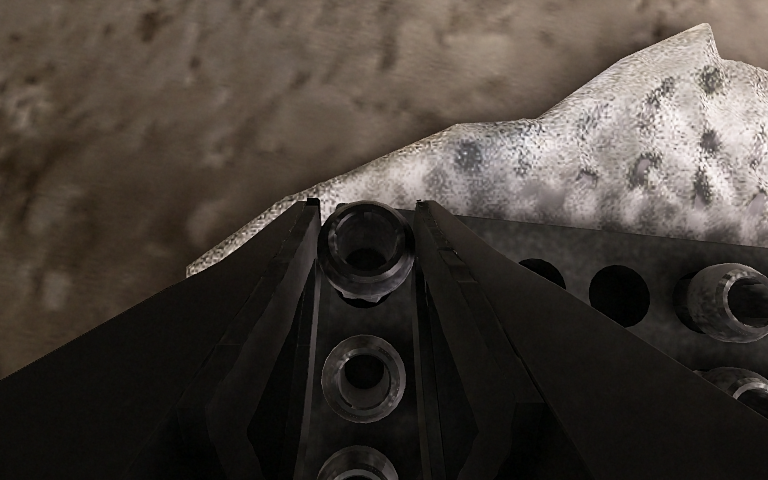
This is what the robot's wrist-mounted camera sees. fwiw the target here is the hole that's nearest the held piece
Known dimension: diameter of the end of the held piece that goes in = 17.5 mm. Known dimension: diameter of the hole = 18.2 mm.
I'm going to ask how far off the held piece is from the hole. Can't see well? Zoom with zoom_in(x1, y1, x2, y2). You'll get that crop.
zoom_in(310, 220, 430, 340)
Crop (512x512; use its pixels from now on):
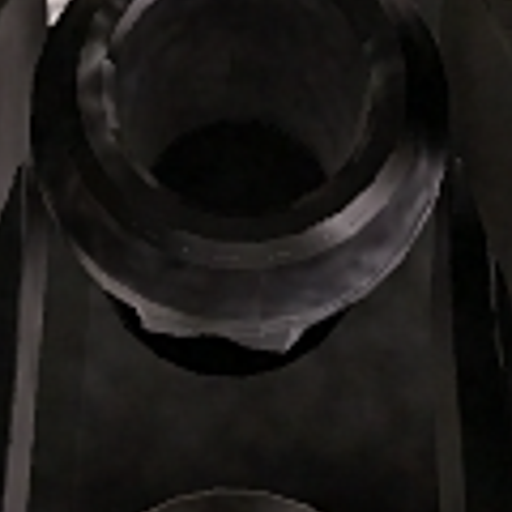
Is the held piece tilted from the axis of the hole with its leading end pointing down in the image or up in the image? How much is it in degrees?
down, 8°
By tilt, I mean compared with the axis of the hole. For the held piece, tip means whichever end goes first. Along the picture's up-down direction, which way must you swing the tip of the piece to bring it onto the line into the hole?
Upward
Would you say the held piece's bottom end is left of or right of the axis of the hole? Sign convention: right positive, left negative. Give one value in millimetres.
0
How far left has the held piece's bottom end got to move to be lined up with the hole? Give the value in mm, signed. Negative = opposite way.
0
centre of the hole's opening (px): [231, 240]
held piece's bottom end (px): [235, 225]
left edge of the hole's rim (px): [94, 239]
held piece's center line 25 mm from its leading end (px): [241, 103]
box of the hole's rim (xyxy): [95, 108, 365, 376]
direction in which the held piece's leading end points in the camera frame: [-0.05, 0.32, 0.95]
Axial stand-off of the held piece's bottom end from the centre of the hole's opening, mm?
Unclear from nearly end-on: probably 7 to 20 mm. A look from the side would settle it.
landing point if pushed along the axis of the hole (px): [234, 240]
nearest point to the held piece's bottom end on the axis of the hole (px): [232, 225]
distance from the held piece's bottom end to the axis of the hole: 0 mm
